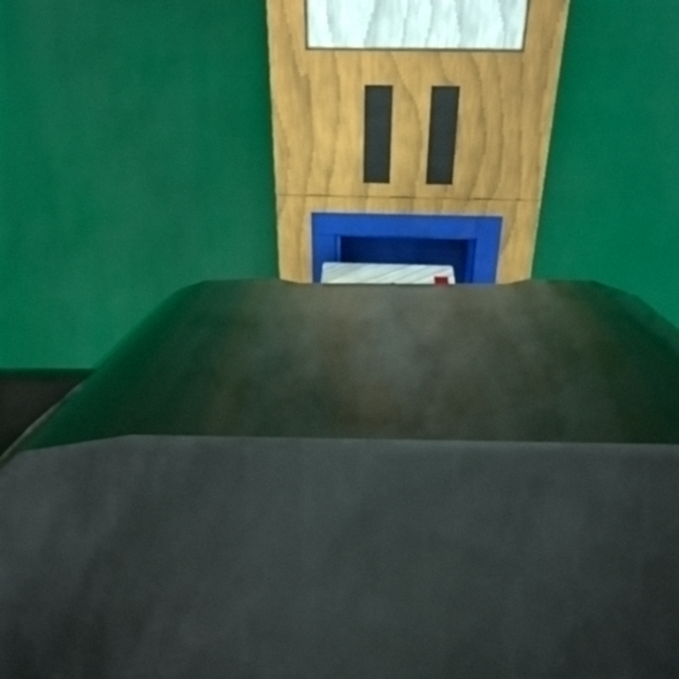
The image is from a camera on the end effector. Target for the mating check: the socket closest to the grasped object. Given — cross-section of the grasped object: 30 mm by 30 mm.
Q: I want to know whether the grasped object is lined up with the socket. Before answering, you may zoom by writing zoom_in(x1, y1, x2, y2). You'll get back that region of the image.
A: zoom_in(290, 160, 590, 460)
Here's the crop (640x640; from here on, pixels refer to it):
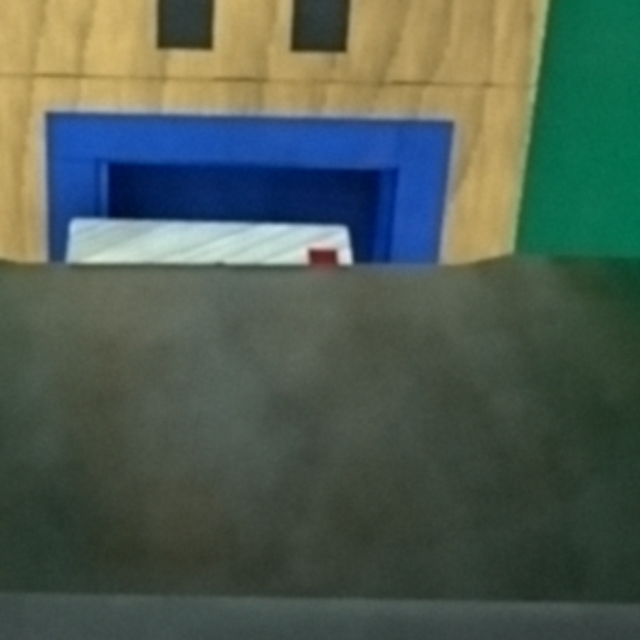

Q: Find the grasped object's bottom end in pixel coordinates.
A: (203, 333)

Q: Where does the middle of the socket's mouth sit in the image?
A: (240, 295)

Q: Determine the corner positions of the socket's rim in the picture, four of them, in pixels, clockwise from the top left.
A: (98, 162), (394, 168), (371, 418), (100, 410)

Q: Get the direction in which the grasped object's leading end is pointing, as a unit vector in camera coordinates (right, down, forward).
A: [0.05, -0.60, 0.80]

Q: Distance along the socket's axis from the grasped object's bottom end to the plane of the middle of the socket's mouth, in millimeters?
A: 2.6 mm

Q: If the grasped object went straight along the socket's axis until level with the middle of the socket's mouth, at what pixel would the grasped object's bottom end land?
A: (203, 322)

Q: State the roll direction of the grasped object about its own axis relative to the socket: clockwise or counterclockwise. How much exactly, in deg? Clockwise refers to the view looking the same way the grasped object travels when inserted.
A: Clockwise, 1°

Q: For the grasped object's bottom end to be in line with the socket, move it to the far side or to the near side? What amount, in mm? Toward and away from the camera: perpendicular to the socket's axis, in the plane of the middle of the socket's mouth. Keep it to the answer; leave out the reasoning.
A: Near side, 3.5 mm

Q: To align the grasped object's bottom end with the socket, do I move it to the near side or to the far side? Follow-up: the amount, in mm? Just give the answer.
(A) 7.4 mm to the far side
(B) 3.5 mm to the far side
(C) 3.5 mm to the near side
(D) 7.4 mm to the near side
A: C

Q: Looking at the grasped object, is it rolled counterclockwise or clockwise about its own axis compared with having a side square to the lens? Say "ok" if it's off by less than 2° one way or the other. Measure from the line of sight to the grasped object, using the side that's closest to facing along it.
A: Clockwise

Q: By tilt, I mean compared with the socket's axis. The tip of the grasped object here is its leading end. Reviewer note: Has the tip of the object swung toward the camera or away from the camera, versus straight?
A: The tip has swung 5° toward the camera.

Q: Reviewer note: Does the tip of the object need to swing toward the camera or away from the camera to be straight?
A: The tip needs to swing 5° away from the camera.

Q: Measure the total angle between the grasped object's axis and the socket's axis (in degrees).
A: 5°
